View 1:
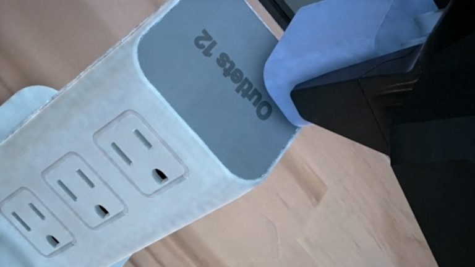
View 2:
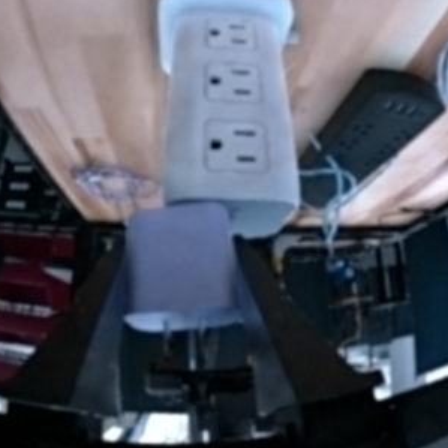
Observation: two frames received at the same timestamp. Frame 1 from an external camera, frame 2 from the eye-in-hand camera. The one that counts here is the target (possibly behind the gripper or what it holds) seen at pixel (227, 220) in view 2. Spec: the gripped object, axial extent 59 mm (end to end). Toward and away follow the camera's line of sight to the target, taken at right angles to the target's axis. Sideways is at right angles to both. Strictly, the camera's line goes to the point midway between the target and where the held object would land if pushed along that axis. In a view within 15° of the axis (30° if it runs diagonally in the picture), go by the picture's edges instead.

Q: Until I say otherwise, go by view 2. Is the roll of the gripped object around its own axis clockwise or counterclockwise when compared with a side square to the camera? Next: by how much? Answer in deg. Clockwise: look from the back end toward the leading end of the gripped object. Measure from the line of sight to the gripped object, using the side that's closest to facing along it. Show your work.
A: Across its leading end, its midline runs from x=131, y=227 to x=227, y=217
Square to the camera, that would run from x=130, y=223 to x=227, y=220
So it's rolled about 8° counterclockwise
Final answer: counterclockwise, 8 degrees
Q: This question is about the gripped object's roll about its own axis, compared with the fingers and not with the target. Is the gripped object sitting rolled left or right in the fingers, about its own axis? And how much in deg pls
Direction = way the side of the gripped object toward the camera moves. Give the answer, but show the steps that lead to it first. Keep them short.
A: Across its leading end, its midline runs from x=131, y=227 to x=227, y=217
Square in the fingers, that would run from x=130, y=224 to x=227, y=220
So it's rolled about 7° left
Final answer: left, 7 degrees
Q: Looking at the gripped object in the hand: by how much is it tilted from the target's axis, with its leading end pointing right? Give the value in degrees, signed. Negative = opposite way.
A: -4
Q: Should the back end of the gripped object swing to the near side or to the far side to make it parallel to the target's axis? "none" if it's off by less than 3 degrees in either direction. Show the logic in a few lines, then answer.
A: If it were straight, the gripped object would be seen about 73° from end-on
It's seen about 58° from end-on
Its back end leans 73 - 58 = 15° to the near side, so its leading end points to the far side
Final answer: far side
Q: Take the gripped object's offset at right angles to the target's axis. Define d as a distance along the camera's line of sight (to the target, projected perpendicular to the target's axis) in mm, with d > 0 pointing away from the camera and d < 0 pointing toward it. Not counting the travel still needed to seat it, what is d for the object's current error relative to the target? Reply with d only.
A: -16.1
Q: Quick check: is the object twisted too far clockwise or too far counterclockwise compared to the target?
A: counterclockwise
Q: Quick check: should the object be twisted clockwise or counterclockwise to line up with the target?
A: clockwise
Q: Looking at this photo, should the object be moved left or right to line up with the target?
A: It should be moved right.
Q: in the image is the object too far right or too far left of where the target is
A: too far left
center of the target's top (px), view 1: x=232, y=75
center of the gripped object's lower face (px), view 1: x=302, y=65
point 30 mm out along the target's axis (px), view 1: x=293, y=33
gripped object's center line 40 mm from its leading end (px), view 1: x=404, y=40
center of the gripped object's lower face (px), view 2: x=178, y=222
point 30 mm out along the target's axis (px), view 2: x=228, y=283
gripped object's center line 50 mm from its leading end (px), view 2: x=184, y=339
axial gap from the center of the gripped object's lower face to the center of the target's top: 6.0 mm
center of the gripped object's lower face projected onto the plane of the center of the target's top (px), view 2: x=179, y=209
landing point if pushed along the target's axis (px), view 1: x=291, y=73
